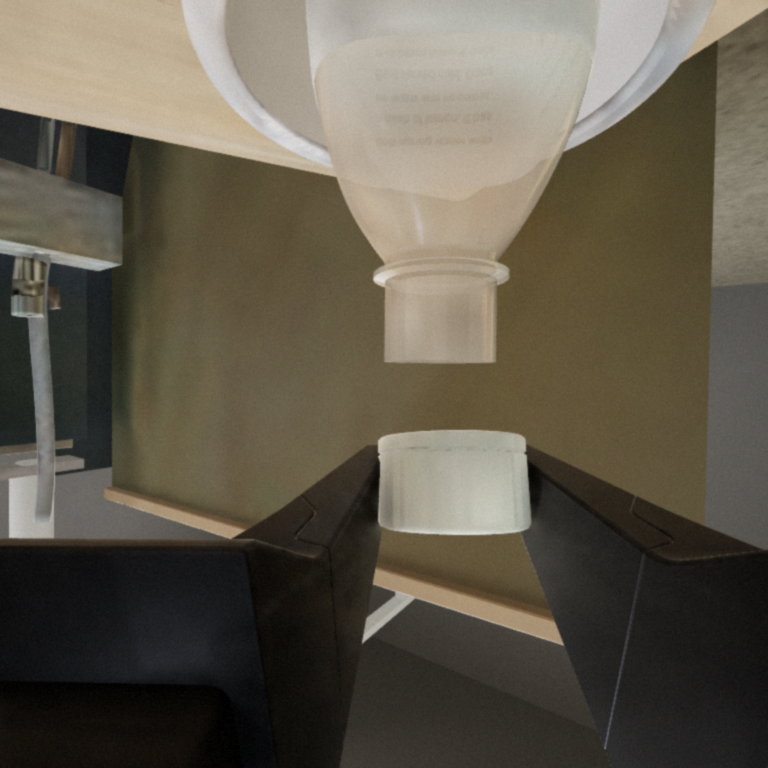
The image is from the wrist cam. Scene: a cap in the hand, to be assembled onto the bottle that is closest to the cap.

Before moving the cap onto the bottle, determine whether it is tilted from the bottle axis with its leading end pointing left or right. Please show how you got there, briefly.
Leading end at (449, 438)
10 mm back along its center line: (451, 484)
If it were straight, that would be at (449, 483)
The difference has a component of 1.9 px right
At about 4.53 px/mm, that's 1.9 / 4.53 = 0.4 mm
Its tail end leans asin(0.4 / 10) = 2° that way, so its leading end points left
So: left
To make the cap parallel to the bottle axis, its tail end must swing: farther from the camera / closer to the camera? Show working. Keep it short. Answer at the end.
Leading end at (449, 438)
10 mm back along its center line: (451, 484)
If it were straight, that would be at (449, 483)
The difference has a component of 2.7 px closer to the camera
At about 1.1 px/mm, that's 2.7 / 1.1 = 2.5 mm
Its tail end leans asin(2.5 / 10) = 14° that way, so its leading end points farther from the camera
So: farther
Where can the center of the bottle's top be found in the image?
(439, 362)
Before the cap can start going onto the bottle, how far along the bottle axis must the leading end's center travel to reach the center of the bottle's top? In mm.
17.3 mm
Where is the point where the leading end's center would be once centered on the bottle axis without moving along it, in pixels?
(438, 438)
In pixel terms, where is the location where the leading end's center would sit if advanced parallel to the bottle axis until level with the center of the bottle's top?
(450, 362)
